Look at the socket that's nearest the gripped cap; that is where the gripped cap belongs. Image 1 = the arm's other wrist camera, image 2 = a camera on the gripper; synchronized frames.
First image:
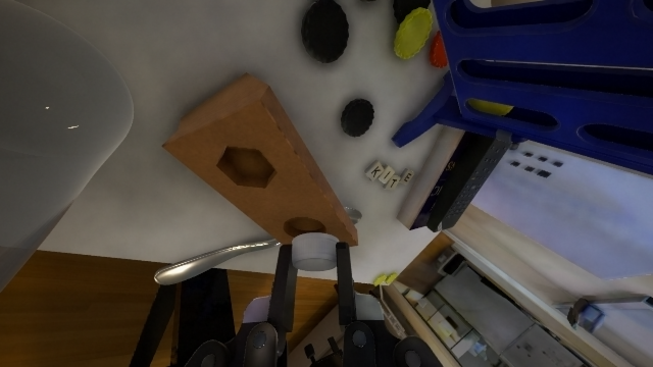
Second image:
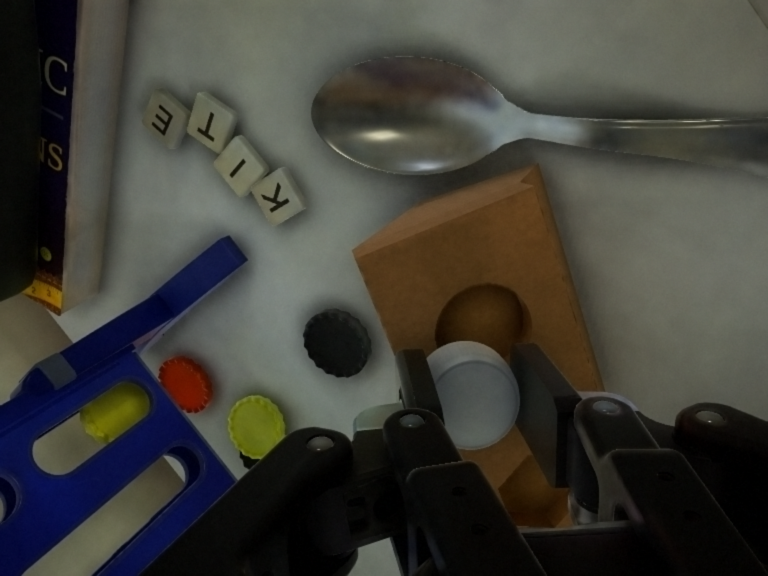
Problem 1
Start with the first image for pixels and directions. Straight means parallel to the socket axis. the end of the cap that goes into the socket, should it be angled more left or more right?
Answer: right

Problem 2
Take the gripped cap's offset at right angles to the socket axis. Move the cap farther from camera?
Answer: Yes

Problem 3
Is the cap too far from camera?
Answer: No

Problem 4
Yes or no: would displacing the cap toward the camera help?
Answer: No

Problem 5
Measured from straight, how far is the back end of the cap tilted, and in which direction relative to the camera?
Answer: 4°, away from the camera

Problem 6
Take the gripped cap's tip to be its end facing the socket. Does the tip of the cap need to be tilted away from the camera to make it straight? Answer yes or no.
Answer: yes

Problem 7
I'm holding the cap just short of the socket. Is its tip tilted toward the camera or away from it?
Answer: Toward the camera.

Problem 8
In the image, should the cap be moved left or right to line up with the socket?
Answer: Left

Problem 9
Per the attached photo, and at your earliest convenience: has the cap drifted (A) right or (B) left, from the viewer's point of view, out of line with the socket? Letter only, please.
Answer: A

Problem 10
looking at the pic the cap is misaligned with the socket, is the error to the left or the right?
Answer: to the right
